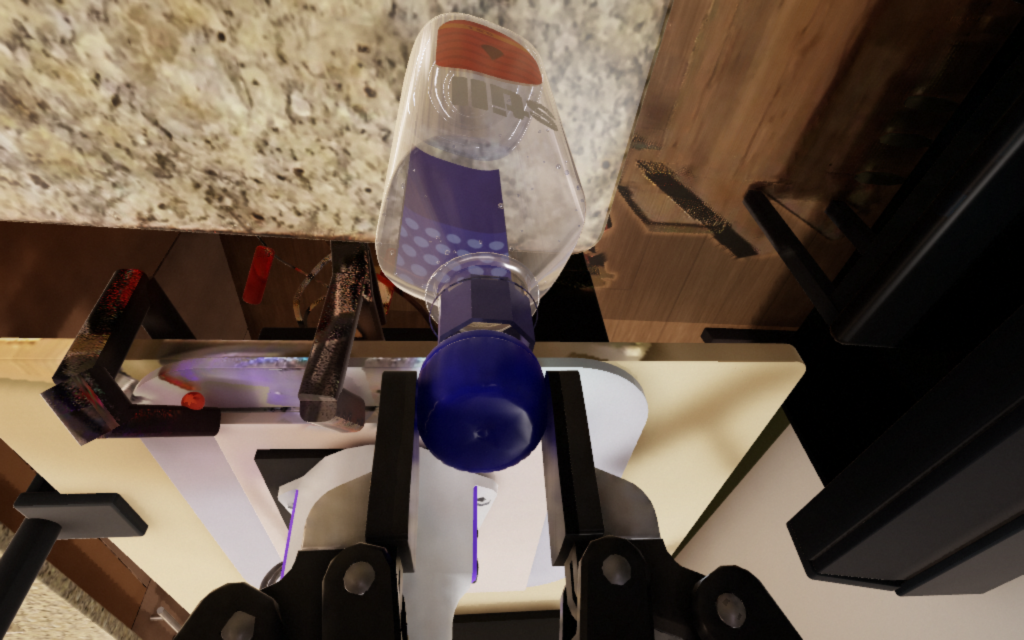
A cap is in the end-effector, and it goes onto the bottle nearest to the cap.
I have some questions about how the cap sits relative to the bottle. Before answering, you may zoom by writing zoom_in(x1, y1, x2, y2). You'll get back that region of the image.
zoom_in(380, 280, 610, 510)
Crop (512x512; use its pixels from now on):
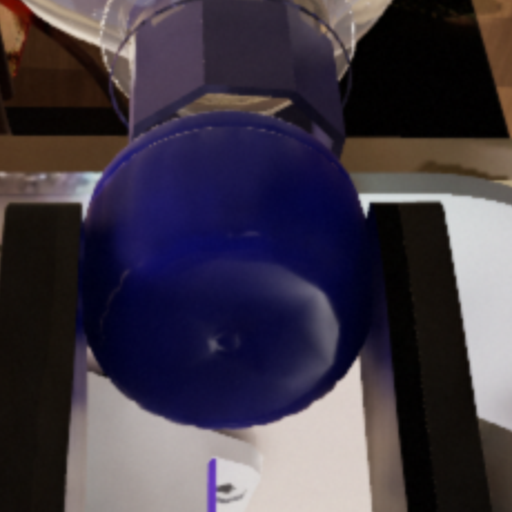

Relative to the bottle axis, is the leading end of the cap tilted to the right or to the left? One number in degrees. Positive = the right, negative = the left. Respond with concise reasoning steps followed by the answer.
Leading end at (224,219)
20 mm back along its center line: (231,338)
If it were straight, that would be at (230,370)
The difference has a component of 2.7 px to the right
At about 9.82 px/mm, that's 2.7 / 9.82 = 0.3 mm
Its rear end leans asin(0.3 / 20) = 1° that way, so its leading end points to the left
=> -1

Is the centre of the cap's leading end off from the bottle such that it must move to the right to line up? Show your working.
Leading end at (224,219), bottle at (235,161)
Gap along the axis ≈ 7.0 mm
Pushed straight on, it lands at (222,173)
Its miss has a component of 13.7 px to the left
Scale that way ≈ 8.43 px/mm
Offset = 13.7 / 8.43 = 1.6 mm
=> Yes

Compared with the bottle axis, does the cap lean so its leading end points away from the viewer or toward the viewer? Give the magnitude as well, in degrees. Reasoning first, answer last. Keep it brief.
If it were straight, the cap would be seen about 51° from end-on
It's seen about 37° from end-on
Its rear end leans 51 - 37 = 14° toward the viewer, so its leading end points away from the viewer
=> 14 degrees away

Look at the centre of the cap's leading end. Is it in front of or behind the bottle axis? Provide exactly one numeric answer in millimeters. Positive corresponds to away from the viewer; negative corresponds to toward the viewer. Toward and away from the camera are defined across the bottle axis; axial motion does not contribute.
2.0
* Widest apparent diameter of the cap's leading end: 270 px
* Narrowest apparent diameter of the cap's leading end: 217 px
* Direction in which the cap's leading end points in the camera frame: [-0.09, -0.51, 0.86]
